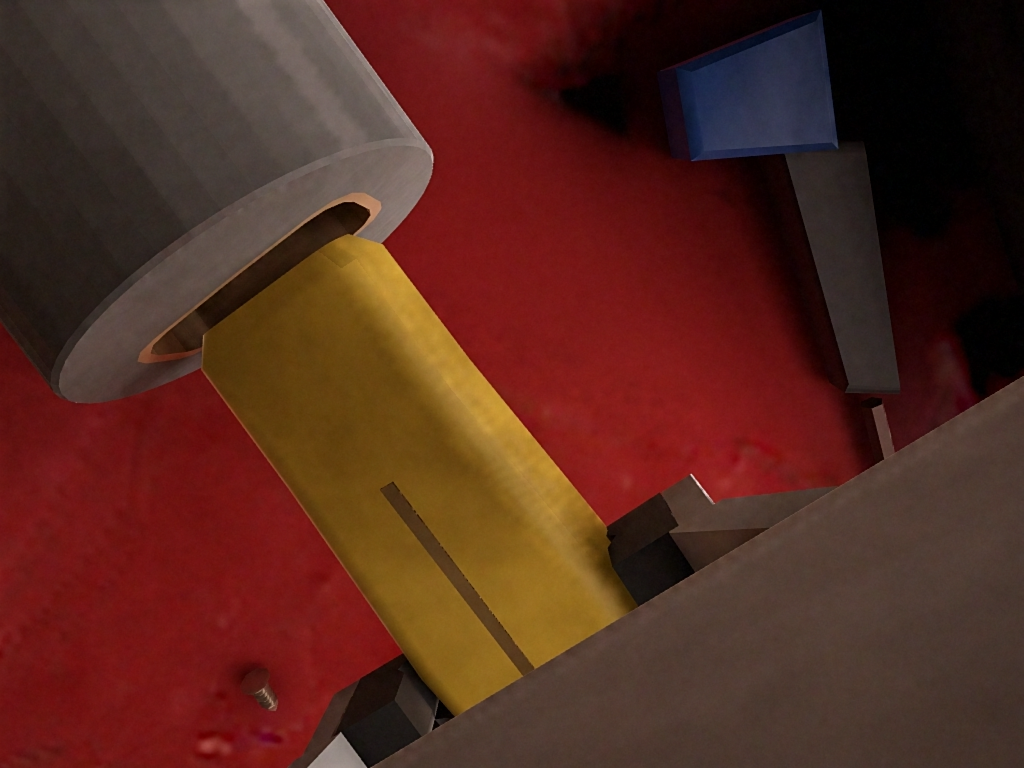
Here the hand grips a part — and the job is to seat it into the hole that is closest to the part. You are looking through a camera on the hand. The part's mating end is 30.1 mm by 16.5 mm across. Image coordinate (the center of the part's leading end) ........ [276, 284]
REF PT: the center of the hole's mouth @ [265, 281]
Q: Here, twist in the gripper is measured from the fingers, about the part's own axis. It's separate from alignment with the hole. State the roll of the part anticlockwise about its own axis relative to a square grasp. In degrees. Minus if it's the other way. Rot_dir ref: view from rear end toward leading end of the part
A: 11.7
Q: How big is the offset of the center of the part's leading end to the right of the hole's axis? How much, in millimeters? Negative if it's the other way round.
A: 0.9
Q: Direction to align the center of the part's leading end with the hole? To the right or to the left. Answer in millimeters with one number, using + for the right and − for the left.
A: -0.9
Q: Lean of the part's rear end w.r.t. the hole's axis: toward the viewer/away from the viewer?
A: away
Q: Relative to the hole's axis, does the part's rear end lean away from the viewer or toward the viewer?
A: away
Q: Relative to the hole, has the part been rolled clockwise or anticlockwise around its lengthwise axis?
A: anticlockwise
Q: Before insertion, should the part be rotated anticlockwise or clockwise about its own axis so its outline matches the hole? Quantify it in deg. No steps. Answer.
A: 11.7 deg clockwise
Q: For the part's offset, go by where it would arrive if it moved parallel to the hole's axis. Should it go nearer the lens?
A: No
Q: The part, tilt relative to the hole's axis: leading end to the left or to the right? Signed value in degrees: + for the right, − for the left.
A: -0.4
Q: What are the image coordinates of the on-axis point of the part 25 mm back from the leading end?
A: [393, 441]
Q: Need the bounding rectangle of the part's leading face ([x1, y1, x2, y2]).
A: [195, 228, 355, 339]
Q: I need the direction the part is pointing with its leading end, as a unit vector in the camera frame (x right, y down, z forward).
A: [-0.56, -0.80, -0.21]
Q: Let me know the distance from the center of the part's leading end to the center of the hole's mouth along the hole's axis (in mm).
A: 1.7
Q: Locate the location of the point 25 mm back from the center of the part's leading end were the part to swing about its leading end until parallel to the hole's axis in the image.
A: [394, 444]
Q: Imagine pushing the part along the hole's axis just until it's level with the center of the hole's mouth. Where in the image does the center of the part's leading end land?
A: [267, 273]
